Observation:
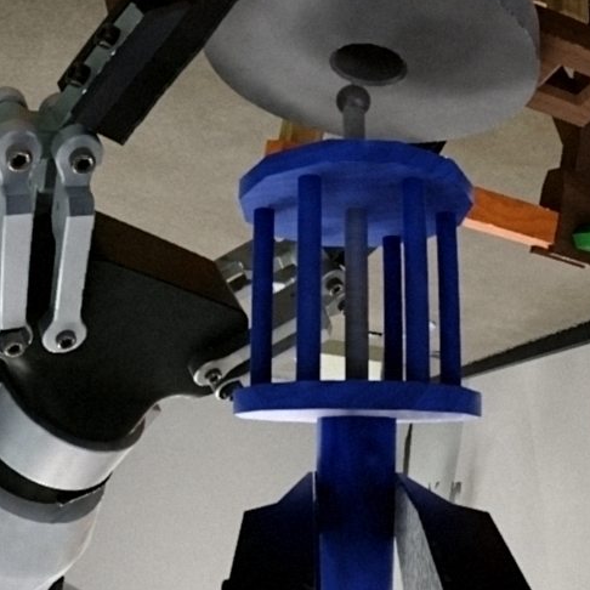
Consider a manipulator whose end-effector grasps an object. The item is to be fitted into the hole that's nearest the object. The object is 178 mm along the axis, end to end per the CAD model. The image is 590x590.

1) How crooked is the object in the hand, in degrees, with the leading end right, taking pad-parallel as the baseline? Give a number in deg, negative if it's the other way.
0
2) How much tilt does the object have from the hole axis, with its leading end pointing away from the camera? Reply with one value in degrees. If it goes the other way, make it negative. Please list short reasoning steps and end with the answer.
If it were straight, the object would be seen about 57° from end-on
It's seen about 57° from end-on
Its rear end leans 57 - 57 = 0°
=> 0
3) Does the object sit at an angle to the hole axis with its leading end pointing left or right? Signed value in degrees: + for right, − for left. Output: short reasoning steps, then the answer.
Leading end at (352, 86)
50 mm back along its center line: (356, 292)
If it were straight, that would be at (321, 289)
The difference has a component of 35.3 px right
At about 4.83 px/mm, that's 35.3 / 4.83 = 7.3 mm
Its rear end leans asin(7.3 / 50) = 8° that way, so its leading end points left
=> -8
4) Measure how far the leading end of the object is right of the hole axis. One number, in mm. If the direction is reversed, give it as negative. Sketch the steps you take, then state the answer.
Leading end at (352, 86), hole at (368, 65)
Gap along the axis ≈ 8.1 mm
Pushed straight in, it lands at (357, 59)
Its miss has a component of 12.0 px left
Scale that way ≈ 4.27 px/mm
Offset = 12.0 / 4.27 = 2.8 mm
=> -2.8
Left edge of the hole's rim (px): (331, 60)
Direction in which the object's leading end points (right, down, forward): [0.01, -1.00, 0.02]
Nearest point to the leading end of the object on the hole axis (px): (364, 92)
